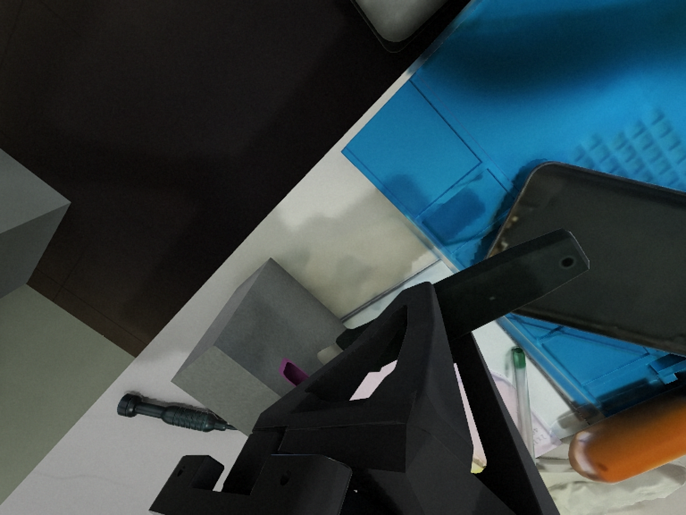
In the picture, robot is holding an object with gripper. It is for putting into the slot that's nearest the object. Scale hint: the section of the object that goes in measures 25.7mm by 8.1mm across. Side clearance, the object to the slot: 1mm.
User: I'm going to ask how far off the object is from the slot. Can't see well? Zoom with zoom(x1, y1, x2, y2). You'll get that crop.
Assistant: zoom(240, 220, 510, 490)
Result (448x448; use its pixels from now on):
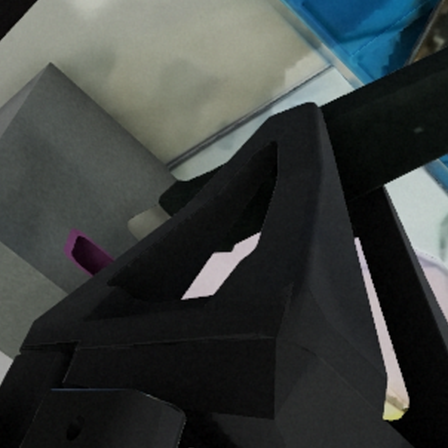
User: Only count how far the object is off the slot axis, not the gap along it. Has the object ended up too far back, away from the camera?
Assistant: Yes
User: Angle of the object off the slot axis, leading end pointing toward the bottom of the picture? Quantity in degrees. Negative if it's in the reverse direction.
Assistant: -6
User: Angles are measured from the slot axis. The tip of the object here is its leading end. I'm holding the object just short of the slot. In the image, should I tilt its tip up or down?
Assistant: Down
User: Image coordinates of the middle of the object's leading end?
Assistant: [144, 245]
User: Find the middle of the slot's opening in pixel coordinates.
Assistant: [107, 271]
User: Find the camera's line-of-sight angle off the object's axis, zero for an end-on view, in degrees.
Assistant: 53
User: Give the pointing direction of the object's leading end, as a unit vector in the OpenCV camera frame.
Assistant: [-0.75, 0.48, 0.44]
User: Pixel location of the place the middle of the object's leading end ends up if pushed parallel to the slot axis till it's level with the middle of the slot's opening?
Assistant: [110, 267]
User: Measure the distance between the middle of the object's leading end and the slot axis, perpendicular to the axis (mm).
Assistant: 2.1
